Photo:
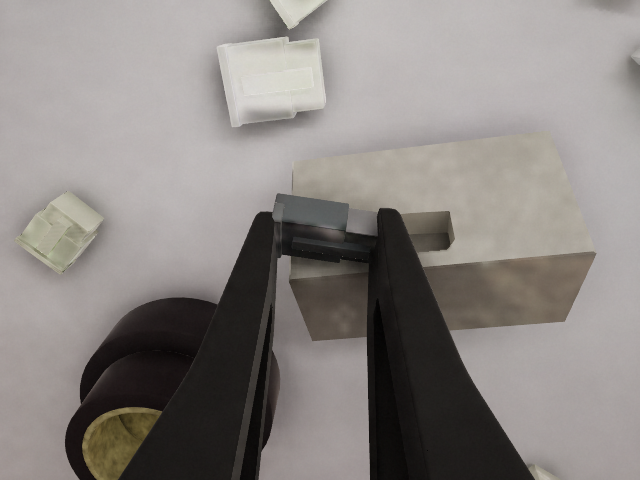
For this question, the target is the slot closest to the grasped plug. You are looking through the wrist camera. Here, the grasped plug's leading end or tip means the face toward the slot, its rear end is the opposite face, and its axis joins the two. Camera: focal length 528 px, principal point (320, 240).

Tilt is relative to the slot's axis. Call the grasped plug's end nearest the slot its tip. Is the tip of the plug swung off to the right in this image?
No.

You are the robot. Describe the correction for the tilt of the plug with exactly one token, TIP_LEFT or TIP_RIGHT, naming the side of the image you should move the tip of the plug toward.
TIP_RIGHT

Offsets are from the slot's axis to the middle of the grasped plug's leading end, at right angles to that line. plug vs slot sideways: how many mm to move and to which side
14.5 mm, right

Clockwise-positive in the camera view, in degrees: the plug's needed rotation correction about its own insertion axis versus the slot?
-9°

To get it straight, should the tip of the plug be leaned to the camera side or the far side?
Lean it 5° to the camera side.

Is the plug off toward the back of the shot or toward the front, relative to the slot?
Toward the front

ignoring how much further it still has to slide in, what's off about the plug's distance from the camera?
it's too close

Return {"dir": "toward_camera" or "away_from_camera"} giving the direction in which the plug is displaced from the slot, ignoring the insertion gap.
{"dir": "toward_camera"}

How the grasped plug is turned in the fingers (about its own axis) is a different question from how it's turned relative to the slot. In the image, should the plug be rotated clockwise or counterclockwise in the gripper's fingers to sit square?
counterclockwise

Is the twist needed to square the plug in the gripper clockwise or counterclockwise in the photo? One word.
counterclockwise
